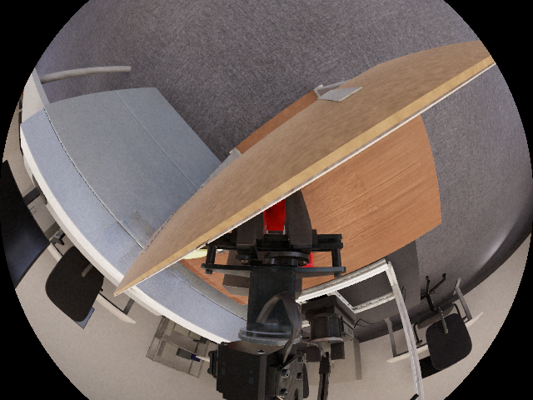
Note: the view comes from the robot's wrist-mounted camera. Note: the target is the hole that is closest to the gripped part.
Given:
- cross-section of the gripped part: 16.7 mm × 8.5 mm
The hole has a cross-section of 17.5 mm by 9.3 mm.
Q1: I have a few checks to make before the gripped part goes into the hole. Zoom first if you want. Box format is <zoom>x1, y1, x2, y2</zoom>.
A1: <zoom>230, 180, 330, 280</zoom>
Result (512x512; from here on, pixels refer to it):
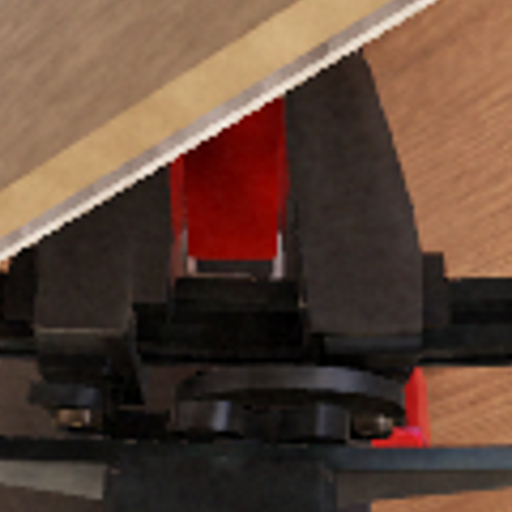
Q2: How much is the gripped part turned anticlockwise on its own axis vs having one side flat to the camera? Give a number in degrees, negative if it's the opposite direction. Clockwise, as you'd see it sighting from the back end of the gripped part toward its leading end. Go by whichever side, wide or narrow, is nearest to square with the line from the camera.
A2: -2
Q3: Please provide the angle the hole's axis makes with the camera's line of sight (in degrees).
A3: 32 degrees
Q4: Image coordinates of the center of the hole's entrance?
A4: (232, 254)
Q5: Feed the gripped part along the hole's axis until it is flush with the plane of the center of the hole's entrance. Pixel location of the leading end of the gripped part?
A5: (232, 272)
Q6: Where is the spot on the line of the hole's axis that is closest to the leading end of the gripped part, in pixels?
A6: (232, 224)
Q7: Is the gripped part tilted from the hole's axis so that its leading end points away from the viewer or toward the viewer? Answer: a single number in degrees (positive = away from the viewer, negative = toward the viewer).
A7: -3
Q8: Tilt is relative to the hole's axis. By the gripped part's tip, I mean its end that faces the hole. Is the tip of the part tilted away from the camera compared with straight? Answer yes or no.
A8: no
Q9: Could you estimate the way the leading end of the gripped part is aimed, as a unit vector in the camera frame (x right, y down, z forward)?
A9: [0.05, 0.70, 0.71]
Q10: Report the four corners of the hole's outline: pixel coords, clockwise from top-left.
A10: (191, 233), (276, 237), (274, 276), (187, 271)
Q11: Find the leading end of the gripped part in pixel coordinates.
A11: (232, 242)
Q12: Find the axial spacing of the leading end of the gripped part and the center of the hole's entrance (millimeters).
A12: 11 mm
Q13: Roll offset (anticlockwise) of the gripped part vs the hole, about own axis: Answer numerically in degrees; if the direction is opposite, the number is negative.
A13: 3
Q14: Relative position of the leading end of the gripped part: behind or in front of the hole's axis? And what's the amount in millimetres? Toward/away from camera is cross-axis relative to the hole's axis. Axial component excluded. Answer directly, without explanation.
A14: In front, 4 mm
